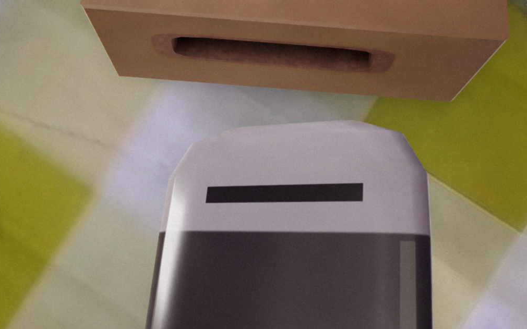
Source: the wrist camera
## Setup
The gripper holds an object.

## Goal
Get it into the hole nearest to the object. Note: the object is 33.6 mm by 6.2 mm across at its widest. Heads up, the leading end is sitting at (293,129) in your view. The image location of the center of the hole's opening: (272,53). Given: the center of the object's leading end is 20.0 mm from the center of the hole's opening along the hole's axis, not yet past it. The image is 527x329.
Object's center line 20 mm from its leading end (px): (282,285)
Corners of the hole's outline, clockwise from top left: (169,34), (377,51), (368,71), (175,56)
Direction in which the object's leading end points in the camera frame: [0.09, -0.94, 0.32]
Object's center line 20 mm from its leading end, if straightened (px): (284,286)
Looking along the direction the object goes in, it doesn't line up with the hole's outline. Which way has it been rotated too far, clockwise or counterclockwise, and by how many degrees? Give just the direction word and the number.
counterclockwise 21.5
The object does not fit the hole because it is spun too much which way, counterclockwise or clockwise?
counterclockwise
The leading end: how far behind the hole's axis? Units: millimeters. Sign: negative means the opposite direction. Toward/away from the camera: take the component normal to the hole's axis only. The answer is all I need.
-16.0
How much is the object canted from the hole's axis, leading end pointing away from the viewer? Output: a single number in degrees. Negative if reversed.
1.4
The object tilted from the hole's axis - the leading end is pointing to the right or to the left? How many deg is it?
Right, 0.5°
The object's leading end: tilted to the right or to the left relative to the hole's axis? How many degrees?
Right, 0.5°
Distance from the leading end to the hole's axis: 16.4 mm
